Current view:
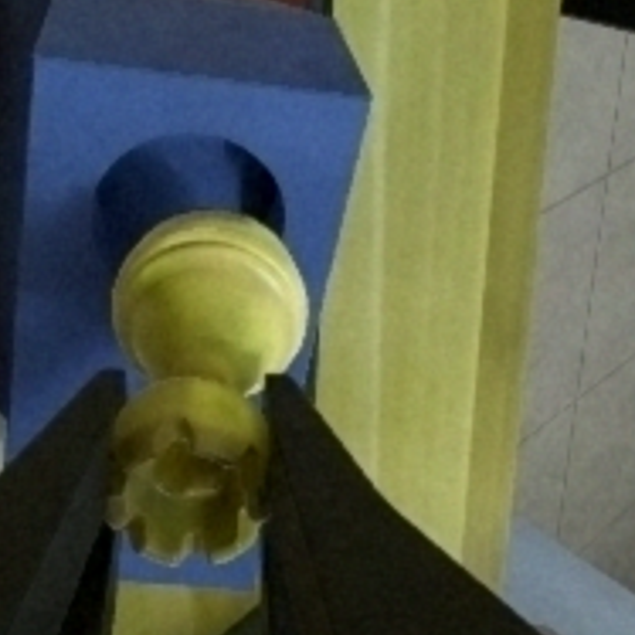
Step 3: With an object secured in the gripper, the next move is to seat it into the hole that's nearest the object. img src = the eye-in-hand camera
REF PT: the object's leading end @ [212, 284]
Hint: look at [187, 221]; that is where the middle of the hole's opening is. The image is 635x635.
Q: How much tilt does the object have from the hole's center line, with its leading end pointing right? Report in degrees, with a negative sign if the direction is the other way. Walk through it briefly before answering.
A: Leading end at [212, 284]
30 mm back along its center line: [194, 424]
If it were straight, that would be at [223, 441]
The difference has a component of 27.7 px left
At about 9.31 px/mm, that's 27.7 / 9.31 = 3.0 mm
Its back end leans asin(3.0 / 30) = 6° that way, so its leading end points right
So: 6

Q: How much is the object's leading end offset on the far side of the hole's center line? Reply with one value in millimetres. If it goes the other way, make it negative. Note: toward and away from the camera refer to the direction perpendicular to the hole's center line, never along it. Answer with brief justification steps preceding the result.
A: Leading end at [212, 284], hole at [187, 221]
Gap along the axis ≈ 12.2 mm
Pushed straight in, it lands at [209, 237]
Its miss has a component of 17.6 px away from the camera
Scale that way ≈ 5.9 px/mm
Offset = 17.6 / 5.9 = 3.0 mm
So: 3.0

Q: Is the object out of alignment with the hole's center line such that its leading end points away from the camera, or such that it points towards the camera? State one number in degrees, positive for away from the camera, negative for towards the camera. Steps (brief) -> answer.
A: If it were straight, the object would be seen about 34° from end-on
It's seen about 30° from end-on
Its back end leans 34 - 30 = 4° towards the camera, so its leading end points away from the camera
So: 4
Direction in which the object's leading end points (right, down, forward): [0.07, -0.38, 0.92]
